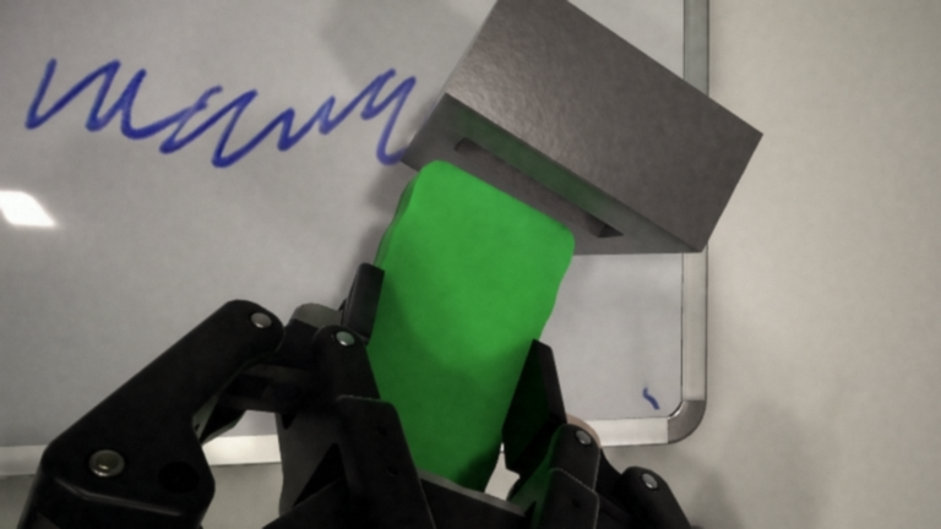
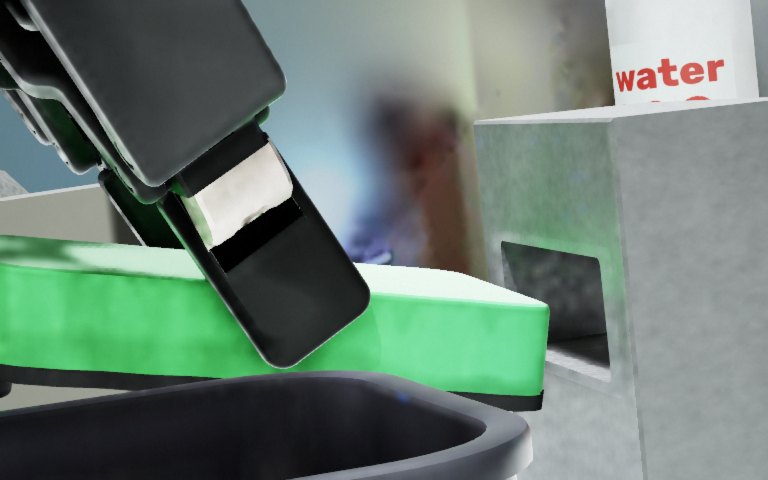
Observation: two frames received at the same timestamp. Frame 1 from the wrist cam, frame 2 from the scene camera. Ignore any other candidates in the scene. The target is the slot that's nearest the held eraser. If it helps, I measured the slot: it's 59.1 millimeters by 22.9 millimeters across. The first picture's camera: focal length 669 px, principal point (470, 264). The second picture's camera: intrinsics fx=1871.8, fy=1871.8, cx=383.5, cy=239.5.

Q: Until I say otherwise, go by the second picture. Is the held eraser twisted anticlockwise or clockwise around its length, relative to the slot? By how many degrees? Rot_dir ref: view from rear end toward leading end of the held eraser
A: 3° clockwise
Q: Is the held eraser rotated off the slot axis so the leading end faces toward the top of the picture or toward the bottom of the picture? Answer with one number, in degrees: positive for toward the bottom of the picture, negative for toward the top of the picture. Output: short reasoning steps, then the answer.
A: Leading end at (503, 337)
50 mm back along its center line: (261, 321)
If it were straight, that would be at (257, 371)
The difference has a component of 48.8 px toward the top of the picture
At about 5.23 px/mm, that's 48.8 / 5.23 = 9.3 mm
Its rear end leans asin(9.3 / 50) = 11° that way, so its leading end points toward the bottom of the picture
Answer: 11
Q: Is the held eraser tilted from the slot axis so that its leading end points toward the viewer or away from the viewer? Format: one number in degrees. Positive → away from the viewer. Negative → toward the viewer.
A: 6
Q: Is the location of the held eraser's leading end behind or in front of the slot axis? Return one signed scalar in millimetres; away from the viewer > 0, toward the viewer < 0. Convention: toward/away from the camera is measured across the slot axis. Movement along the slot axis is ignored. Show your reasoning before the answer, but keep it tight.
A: The second picture: leading end at (503, 337), slot at (551, 306)
The first picture: leading end at (497, 199), slot at (536, 191)
Let g be the gap along the axis, d the offset away from the second picture's camera, and s the offset downward in the second picture
s ≈ 4.8 mm
In the second picture it looks 10.3 mm out along the axis: 0.95 g + 0.32 d = 10.3
In the first picture it looks -9.9 mm across the axis (right is positive): -1.0 d - 0.07 s = -9.9
Solving: g = 7.6 mm, d = 9.6 mm
Answer: 9.6
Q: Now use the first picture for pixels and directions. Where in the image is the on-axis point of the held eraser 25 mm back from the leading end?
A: (469, 268)
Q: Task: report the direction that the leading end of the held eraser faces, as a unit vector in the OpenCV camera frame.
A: [0.36, -0.89, 0.27]
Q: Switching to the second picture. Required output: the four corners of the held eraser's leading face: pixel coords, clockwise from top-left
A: (464, 272), (559, 305), (547, 411), (454, 365)
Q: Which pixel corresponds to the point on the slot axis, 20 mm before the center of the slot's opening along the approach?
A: (453, 320)
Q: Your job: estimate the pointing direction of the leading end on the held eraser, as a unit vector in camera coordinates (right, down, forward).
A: [0.94, 0.08, 0.33]
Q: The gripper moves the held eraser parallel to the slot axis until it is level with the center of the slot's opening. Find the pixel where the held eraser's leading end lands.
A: (539, 332)
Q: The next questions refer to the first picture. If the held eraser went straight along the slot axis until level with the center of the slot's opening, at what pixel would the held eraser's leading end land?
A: (508, 179)
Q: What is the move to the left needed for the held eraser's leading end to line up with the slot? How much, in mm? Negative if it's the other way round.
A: -9.8
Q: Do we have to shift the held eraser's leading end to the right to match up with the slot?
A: Yes
